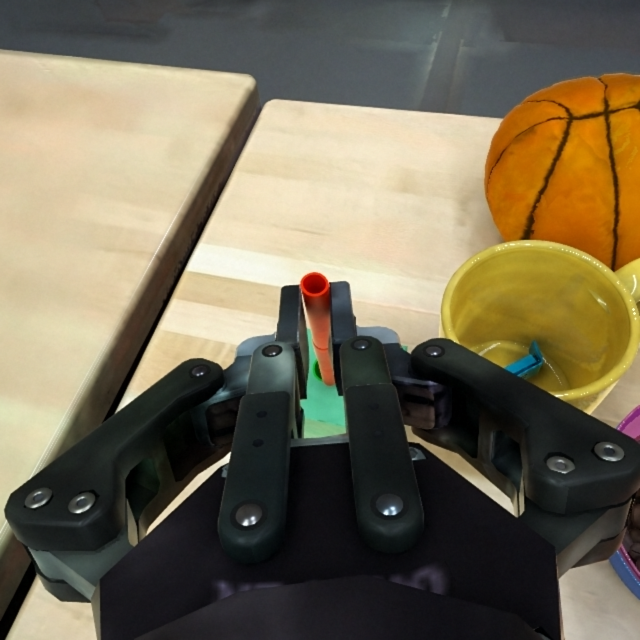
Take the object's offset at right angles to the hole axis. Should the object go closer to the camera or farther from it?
Farther
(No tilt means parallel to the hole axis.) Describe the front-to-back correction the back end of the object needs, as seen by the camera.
Leaning away from the camera
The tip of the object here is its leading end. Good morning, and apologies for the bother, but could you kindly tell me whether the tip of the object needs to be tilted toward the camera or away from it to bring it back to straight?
Toward
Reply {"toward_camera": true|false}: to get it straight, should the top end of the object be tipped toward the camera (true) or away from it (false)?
{"toward_camera": false}
